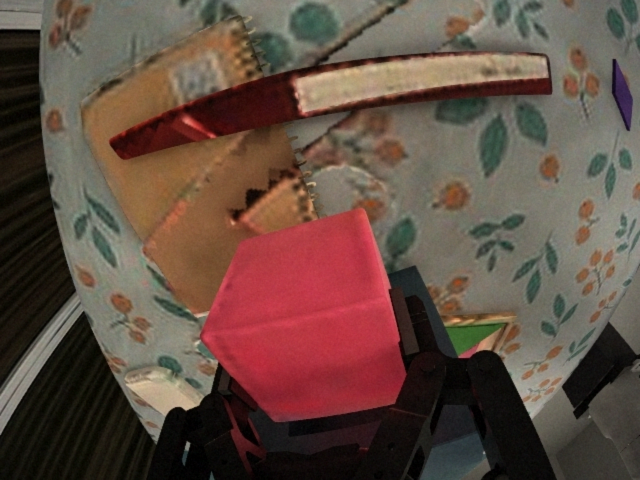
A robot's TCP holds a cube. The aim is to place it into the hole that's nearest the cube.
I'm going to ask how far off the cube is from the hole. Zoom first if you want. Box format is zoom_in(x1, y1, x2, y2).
zoom_in(220, 150, 550, 480)
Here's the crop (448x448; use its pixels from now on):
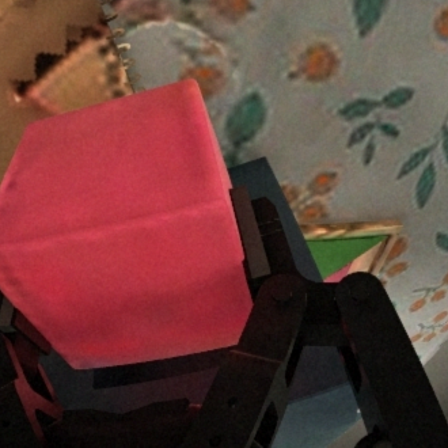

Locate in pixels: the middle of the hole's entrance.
(169, 310)

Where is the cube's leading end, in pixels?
(165, 283)

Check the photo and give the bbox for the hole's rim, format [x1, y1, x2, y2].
[92, 237, 262, 389]

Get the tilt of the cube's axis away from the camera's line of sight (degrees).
40°

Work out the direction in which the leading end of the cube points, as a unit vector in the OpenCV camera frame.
[0.31, 0.83, 0.47]

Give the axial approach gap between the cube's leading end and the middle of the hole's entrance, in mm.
30.5 mm

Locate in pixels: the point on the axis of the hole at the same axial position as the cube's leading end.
(148, 271)

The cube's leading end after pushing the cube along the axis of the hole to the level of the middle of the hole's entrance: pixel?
(185, 321)

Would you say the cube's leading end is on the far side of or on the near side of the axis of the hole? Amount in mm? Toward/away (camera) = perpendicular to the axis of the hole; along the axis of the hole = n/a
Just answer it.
near side, 10.6 mm

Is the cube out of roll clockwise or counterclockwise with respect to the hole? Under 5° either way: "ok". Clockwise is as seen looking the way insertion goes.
ok

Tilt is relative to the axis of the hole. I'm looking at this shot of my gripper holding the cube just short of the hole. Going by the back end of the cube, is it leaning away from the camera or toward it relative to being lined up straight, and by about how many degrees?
Toward the camera, 2°

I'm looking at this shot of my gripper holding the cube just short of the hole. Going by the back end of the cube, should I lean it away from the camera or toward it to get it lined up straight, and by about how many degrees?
Away from the camera, 2°
